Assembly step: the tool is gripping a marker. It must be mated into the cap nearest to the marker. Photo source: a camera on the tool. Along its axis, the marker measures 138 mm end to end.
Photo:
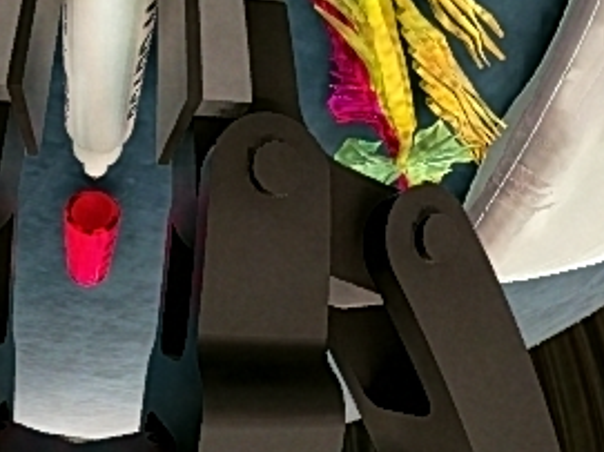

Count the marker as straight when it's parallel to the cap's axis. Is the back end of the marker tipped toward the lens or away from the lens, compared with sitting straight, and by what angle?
Toward the lens, 14.2°
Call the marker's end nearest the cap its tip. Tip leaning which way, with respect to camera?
Away from the camera.
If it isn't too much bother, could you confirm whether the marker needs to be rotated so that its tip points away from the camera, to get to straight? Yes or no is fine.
No
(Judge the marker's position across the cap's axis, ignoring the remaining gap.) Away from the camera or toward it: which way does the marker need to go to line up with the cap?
toward
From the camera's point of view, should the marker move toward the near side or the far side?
Toward the near side.
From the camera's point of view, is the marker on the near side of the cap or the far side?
The far side.
